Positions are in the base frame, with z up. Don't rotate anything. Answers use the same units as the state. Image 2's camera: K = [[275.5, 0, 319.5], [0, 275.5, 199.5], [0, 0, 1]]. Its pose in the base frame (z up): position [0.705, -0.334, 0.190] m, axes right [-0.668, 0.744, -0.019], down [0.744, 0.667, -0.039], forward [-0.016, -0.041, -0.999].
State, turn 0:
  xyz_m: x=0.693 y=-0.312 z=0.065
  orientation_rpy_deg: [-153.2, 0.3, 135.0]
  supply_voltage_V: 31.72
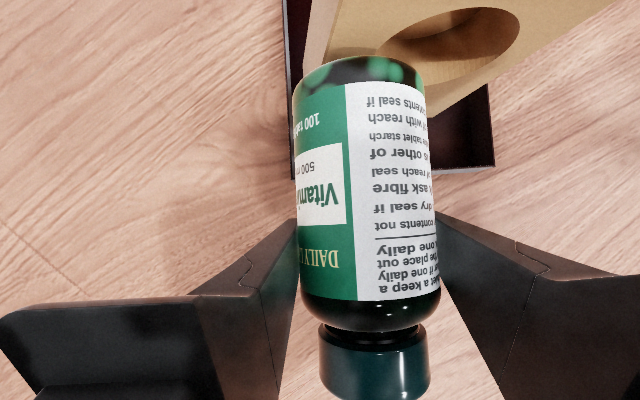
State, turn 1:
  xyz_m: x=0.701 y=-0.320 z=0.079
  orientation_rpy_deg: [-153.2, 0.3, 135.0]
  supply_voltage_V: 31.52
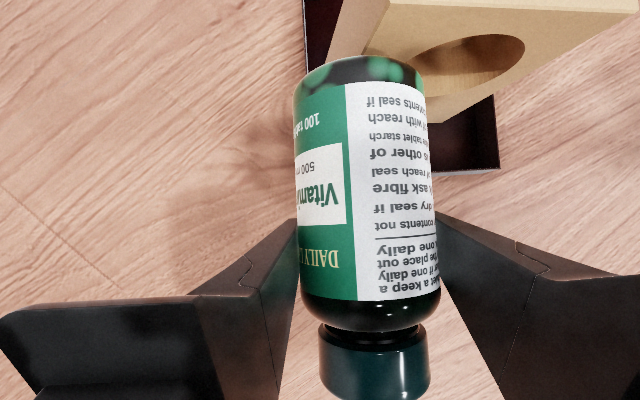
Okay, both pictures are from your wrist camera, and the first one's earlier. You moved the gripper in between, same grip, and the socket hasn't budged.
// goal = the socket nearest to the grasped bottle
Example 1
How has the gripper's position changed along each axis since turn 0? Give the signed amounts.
x=0.008 y=-0.008 z=0.014

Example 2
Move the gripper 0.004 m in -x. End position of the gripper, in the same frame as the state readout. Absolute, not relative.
x=0.697 y=-0.320 z=0.079
